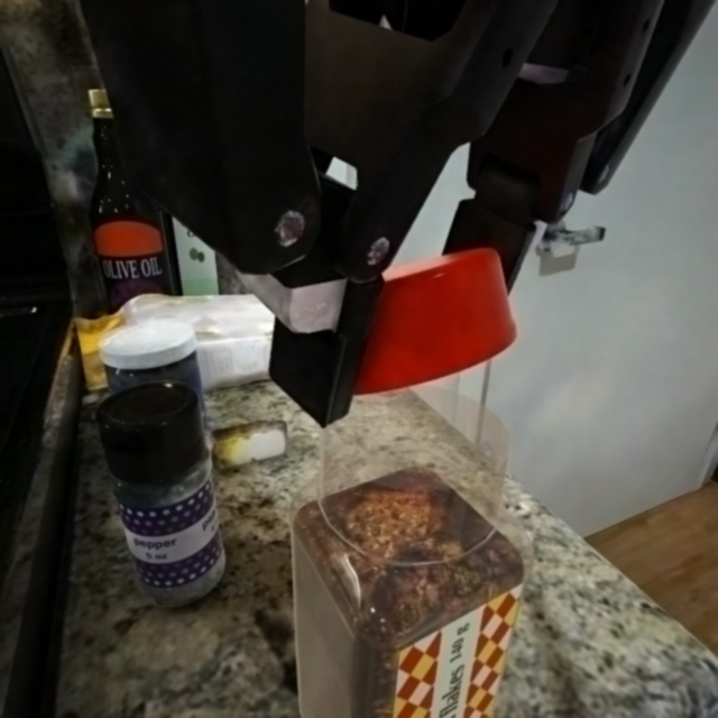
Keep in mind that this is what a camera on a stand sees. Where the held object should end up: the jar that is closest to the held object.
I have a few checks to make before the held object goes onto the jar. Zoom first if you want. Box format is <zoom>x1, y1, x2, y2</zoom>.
<zoom>190, 160, 570, 540</zoom>
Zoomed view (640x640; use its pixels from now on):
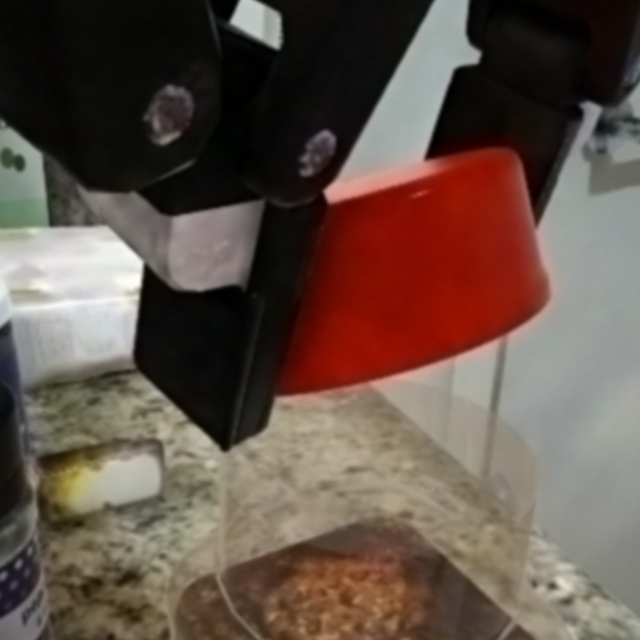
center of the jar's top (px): (375, 450)
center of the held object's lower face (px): (363, 330)
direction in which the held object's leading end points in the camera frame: [0.26, 0.94, 0.21]
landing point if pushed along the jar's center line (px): (357, 432)
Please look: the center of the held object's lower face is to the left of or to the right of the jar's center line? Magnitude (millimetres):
left, 3.1 mm
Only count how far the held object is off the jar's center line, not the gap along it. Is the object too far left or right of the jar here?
left
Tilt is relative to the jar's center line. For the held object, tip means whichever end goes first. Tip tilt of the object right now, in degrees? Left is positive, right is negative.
-17°
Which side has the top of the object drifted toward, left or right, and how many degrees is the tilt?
Left, 17°
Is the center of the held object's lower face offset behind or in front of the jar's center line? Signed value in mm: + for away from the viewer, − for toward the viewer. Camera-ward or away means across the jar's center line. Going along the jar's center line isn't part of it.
5.1
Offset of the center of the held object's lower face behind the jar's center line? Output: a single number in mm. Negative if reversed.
5.1
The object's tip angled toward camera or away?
toward
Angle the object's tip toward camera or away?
away
